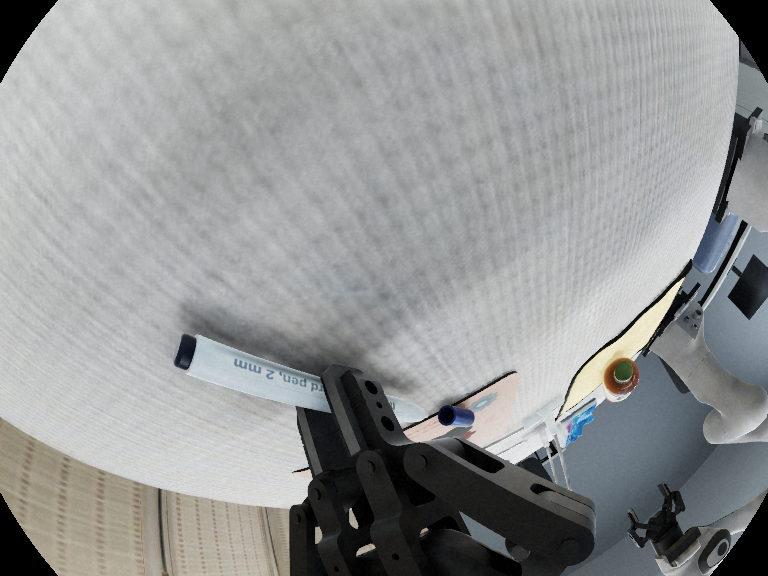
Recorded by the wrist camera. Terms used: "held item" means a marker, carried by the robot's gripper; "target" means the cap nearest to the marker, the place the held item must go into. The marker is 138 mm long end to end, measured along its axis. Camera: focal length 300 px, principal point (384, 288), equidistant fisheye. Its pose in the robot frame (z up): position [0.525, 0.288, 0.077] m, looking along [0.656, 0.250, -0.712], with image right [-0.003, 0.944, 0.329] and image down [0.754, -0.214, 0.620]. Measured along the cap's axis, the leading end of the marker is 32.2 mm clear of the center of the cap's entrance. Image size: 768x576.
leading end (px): (426, 415)
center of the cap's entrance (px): (446, 415)
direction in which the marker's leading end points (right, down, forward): [0.66, 0.41, 0.63]
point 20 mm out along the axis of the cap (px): (430, 412)
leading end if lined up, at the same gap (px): (419, 411)
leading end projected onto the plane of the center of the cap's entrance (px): (453, 419)
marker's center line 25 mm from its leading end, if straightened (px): (400, 411)

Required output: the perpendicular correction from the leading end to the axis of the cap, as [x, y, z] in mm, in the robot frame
[2.2, -2.1, -5.1]

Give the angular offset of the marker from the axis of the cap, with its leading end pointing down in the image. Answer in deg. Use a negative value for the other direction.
0

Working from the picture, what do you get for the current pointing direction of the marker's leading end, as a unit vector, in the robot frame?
[0.72, 0.69, 0.02]

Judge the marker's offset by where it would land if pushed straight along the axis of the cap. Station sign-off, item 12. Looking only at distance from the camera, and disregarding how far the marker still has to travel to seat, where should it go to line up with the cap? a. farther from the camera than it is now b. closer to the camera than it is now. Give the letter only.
a

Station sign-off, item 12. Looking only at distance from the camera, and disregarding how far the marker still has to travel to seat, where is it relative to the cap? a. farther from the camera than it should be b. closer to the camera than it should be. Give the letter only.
b

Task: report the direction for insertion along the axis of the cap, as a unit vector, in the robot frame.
[0.72, 0.70, 0.03]

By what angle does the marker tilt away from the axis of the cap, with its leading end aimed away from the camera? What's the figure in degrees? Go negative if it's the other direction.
1

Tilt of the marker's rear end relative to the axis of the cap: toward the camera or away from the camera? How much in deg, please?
toward, 1 degree
